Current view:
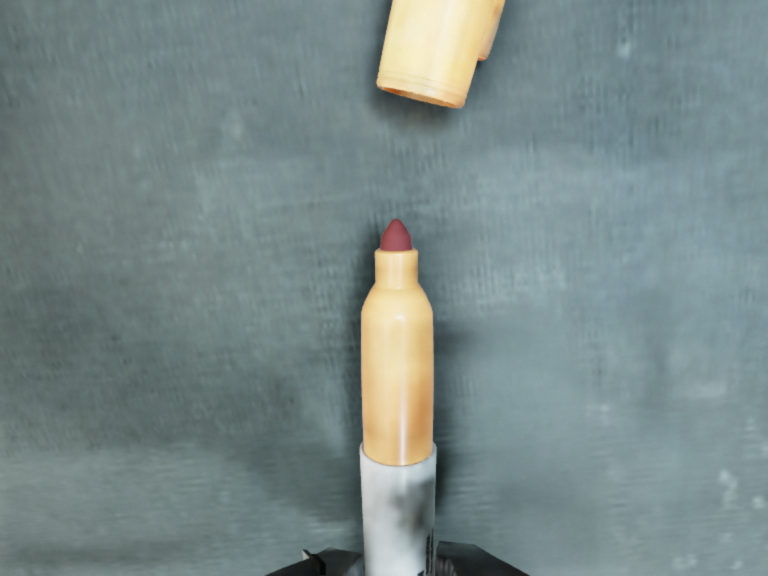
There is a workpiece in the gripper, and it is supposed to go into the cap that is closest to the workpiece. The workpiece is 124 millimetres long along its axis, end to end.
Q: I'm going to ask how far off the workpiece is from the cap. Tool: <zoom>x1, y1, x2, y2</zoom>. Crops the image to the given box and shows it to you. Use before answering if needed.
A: <zoom>190, 30, 650, 490</zoom>
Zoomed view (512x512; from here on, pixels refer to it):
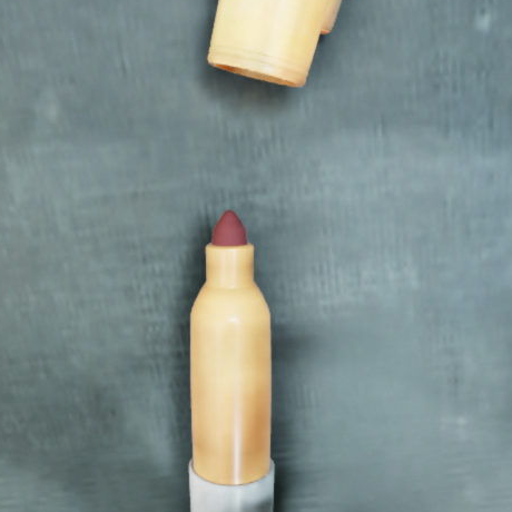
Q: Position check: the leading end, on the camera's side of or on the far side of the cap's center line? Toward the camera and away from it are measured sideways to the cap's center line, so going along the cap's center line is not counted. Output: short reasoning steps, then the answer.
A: Leading end at (229, 209), cap at (255, 75)
Gap along the axis ≈ 17.1 mm
Pushed straight in, it lands at (263, 74)
Its miss has a component of 2.9 px towards the camera
Scale that way ≈ 0.6 px/mm
Offset = 2.9 / 0.6 = 4.8 mm
Answer: camera's side
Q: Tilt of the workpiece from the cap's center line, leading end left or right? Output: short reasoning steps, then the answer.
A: Leading end at (229, 209)
30 mm back along its center line: (231, 420)
If it were straight, that would be at (180, 405)
The difference has a component of 51.4 px right
At about 6.85 px/mm, that's 51.4 / 6.85 = 7.5 mm
Its rear end leans asin(7.5 / 30) = 14° that way, so its leading end points left
Answer: left
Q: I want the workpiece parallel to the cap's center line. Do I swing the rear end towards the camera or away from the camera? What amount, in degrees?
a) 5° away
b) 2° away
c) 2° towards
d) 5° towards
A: a
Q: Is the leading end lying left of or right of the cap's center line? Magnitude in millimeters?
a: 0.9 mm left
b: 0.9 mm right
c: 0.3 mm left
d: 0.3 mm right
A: b
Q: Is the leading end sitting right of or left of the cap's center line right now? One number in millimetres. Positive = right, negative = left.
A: 0.9
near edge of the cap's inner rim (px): (256, 71)
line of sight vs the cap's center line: 86°
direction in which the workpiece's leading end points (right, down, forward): [-0.01, -0.98, -0.22]
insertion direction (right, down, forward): [0.23, -0.93, -0.30]
